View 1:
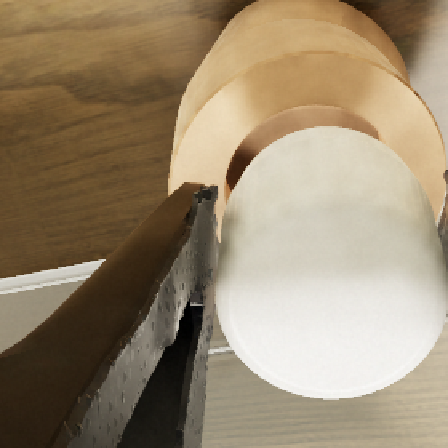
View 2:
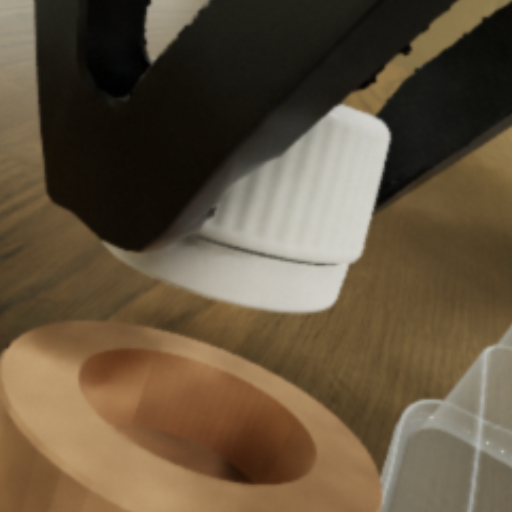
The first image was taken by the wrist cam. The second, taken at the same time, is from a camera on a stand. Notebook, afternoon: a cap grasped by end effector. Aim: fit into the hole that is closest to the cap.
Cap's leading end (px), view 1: (327, 213)
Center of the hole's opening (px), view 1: (312, 187)
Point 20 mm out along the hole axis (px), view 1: (331, 250)
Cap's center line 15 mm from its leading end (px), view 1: (331, 273)
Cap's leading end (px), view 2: (220, 260)
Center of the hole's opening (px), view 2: (201, 407)
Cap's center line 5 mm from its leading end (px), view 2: (230, 221)
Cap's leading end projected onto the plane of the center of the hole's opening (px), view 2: (173, 388)
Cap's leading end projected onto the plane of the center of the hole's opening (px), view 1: (310, 163)
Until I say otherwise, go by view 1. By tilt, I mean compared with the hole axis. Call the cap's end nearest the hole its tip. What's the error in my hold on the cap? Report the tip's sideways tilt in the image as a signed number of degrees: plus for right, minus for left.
7°
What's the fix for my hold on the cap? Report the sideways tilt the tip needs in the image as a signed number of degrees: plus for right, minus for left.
-7°
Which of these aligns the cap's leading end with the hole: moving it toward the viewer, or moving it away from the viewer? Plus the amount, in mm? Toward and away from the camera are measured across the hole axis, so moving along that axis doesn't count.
5 mm away
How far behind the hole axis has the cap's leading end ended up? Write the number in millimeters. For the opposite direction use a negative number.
-5
